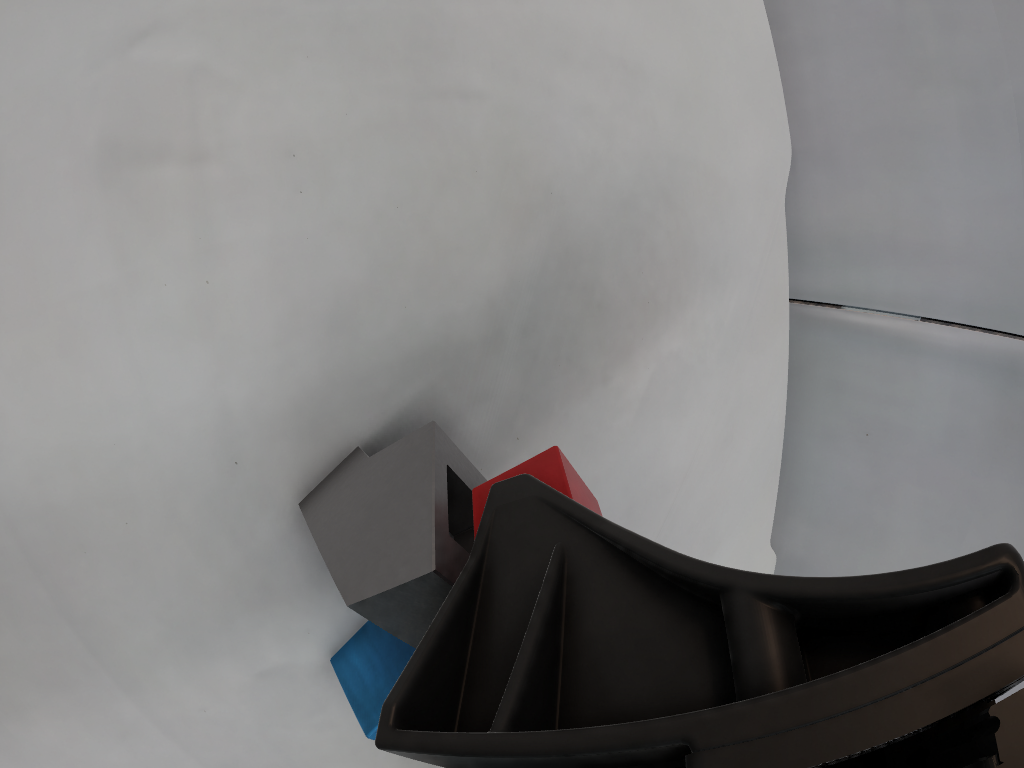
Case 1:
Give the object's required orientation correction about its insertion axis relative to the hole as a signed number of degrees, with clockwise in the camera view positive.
-2°
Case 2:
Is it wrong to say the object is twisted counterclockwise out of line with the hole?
Yes
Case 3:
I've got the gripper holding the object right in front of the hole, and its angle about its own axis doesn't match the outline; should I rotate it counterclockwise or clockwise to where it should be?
Rotate it 2° counterclockwise.
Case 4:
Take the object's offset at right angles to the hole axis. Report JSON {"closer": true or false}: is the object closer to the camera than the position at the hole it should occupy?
{"closer": true}
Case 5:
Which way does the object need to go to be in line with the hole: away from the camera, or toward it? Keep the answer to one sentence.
It needs to go away from the camera.
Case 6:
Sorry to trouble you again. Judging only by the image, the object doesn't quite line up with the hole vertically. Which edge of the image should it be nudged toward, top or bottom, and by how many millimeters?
Top, 10 mm
